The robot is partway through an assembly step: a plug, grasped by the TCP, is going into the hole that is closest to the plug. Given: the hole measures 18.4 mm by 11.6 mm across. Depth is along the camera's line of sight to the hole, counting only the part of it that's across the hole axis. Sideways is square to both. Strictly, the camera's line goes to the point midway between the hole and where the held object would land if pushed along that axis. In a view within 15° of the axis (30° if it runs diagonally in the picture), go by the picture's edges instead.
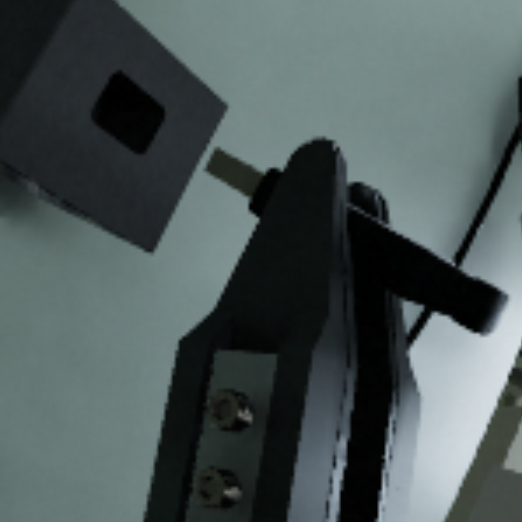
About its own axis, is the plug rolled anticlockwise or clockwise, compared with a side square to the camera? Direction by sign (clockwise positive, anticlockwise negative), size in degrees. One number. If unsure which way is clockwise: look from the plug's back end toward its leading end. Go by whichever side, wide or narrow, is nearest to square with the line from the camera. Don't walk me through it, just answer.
-3

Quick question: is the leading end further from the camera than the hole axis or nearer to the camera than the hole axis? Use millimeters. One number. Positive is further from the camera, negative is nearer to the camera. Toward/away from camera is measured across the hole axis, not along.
-2.7

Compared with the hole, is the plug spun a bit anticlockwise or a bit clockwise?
anticlockwise
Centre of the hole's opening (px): [129, 114]
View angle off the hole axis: 43°
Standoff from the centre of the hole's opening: 31.0 mm

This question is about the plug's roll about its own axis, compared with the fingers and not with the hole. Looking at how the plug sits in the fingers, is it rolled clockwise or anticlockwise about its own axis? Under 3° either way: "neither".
Anticlockwise
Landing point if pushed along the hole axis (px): [114, 128]
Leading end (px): [230, 168]
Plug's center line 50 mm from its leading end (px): [471, 302]
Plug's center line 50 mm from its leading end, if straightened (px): [497, 249]

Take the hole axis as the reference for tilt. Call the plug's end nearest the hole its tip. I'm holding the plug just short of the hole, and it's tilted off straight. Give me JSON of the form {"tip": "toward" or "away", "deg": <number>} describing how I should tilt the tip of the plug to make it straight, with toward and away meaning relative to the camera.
{"tip": "toward", "deg": 2}
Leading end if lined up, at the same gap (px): [245, 151]
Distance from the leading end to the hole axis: 4.5 mm
